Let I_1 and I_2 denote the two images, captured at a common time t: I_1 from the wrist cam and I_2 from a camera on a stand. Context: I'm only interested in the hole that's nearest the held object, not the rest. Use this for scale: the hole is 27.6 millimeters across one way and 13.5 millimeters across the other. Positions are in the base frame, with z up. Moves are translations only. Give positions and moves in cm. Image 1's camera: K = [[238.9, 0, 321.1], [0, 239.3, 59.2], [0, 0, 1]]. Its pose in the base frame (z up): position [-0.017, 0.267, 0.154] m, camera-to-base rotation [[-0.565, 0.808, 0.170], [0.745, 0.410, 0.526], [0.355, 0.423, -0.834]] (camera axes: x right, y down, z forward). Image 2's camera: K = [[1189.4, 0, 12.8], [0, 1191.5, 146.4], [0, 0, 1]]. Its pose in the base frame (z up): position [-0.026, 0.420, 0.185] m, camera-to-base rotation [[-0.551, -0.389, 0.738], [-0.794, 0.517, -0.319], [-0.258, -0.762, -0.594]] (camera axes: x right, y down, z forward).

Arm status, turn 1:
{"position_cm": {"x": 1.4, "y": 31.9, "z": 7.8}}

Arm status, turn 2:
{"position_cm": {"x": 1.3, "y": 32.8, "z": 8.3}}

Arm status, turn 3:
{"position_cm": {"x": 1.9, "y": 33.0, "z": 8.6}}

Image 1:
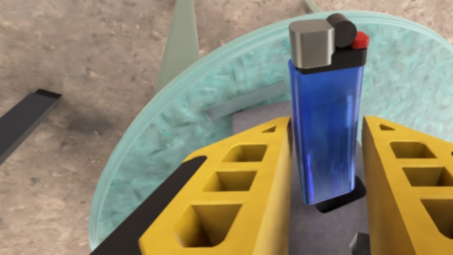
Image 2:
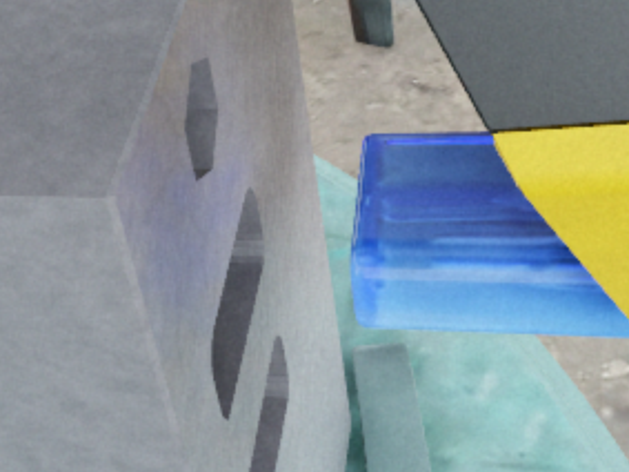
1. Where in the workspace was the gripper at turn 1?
{"x": 1.4, "y": 31.9, "z": 7.8}
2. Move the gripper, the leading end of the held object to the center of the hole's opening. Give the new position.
{"x": 2.4, "y": 34.4, "z": 8.2}
